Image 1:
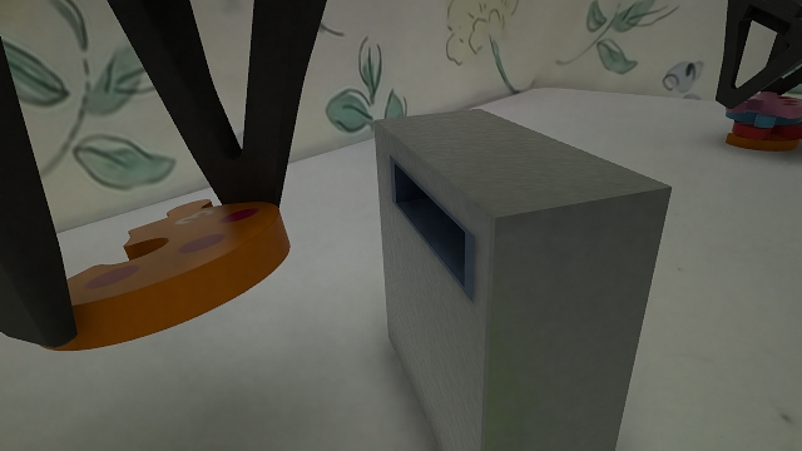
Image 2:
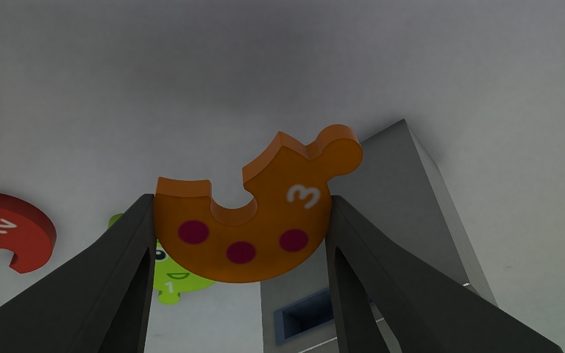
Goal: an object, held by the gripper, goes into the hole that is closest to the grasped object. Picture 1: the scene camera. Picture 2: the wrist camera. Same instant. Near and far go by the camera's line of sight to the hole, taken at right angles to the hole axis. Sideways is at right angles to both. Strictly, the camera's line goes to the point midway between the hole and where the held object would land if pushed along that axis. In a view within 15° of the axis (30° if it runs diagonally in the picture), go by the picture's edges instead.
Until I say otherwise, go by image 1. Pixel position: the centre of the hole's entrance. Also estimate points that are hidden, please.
(423, 214)
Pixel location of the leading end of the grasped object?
(284, 230)
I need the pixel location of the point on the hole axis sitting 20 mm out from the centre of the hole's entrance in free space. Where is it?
(336, 229)
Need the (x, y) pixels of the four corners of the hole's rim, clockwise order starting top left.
(393, 162), (465, 232), (464, 287), (396, 203)
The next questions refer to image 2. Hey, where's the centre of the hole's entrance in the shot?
(337, 300)
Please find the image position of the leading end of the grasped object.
(288, 262)
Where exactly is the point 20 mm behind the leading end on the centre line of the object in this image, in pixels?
(252, 219)
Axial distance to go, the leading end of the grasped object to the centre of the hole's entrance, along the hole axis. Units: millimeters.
31 mm
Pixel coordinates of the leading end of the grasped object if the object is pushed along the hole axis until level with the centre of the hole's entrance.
(339, 303)
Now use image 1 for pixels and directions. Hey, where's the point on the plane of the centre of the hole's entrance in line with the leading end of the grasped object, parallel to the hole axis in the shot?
(422, 208)
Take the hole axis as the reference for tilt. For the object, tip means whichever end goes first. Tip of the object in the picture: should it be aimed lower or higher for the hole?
lower
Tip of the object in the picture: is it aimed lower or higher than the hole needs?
higher
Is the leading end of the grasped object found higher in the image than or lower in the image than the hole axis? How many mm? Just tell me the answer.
higher, 2 mm
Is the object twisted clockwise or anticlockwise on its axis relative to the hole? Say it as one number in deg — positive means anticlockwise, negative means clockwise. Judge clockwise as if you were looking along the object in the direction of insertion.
8
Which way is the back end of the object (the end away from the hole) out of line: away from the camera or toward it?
Away from the camera
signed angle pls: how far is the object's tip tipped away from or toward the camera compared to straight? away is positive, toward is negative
-8°
